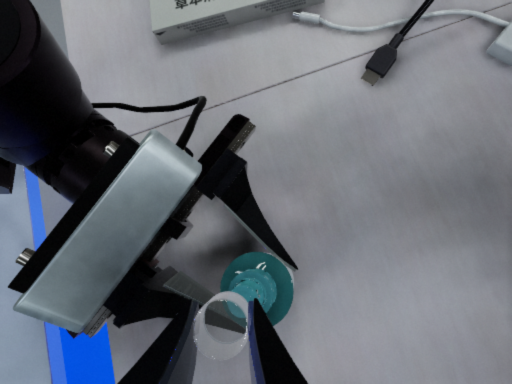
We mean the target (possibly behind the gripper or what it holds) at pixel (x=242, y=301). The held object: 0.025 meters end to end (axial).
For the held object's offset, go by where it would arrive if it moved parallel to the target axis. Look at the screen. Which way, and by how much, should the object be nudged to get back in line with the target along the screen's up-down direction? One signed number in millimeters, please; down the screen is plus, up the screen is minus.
-5 mm

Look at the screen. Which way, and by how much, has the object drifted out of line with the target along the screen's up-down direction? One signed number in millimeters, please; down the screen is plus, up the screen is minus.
+5 mm

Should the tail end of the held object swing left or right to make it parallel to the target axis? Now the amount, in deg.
9° left

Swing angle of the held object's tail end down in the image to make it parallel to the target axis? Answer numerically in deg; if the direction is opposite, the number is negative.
3

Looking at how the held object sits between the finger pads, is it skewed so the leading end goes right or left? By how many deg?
0°

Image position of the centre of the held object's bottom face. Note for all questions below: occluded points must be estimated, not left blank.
x=227, y=317

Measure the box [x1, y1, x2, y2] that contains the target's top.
[227, 285, 257, 318]

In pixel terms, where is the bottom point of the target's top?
x=242, y=318

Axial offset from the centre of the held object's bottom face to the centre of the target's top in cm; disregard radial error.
Hard to tell from nearly end-on: roughly 0 to 1.5 cm. A side view would help.

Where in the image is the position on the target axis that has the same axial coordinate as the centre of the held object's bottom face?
x=237, y=305

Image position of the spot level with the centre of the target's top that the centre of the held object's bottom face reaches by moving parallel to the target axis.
x=232, y=312
